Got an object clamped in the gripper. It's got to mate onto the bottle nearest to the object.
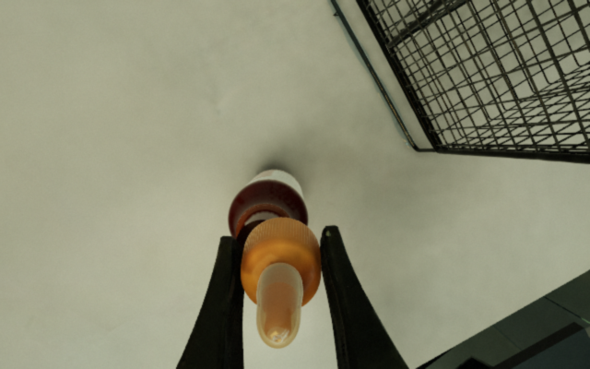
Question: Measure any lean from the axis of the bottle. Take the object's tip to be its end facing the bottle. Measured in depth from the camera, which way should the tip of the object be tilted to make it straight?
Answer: Away from the camera
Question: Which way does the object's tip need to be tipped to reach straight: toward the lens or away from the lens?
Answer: Away from the lens, by 7°.
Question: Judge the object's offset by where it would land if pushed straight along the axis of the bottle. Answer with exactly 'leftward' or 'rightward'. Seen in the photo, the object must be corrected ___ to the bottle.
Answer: leftward
